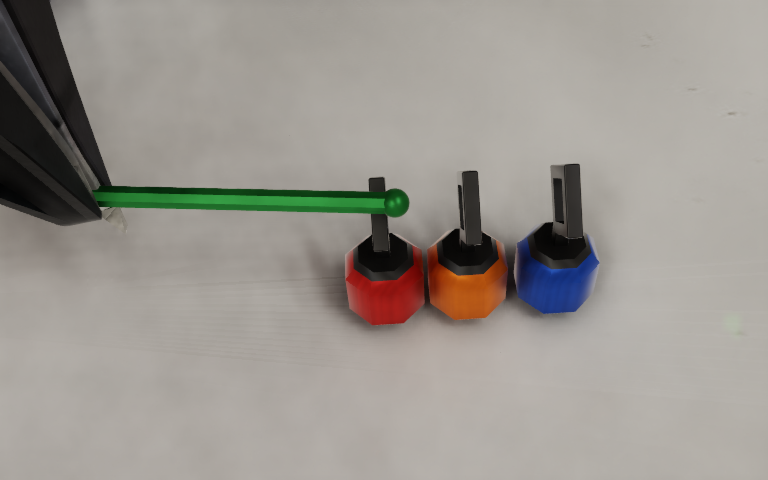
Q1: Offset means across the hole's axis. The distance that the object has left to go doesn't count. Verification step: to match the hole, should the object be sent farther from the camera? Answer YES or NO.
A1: YES
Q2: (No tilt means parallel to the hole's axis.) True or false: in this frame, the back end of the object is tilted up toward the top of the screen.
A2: True
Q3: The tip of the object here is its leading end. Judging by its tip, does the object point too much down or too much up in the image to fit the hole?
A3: down
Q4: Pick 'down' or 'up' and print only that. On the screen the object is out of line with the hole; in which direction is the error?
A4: up
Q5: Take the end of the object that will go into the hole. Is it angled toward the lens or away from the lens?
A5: Toward the lens
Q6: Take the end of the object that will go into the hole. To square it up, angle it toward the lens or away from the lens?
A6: Away from the lens
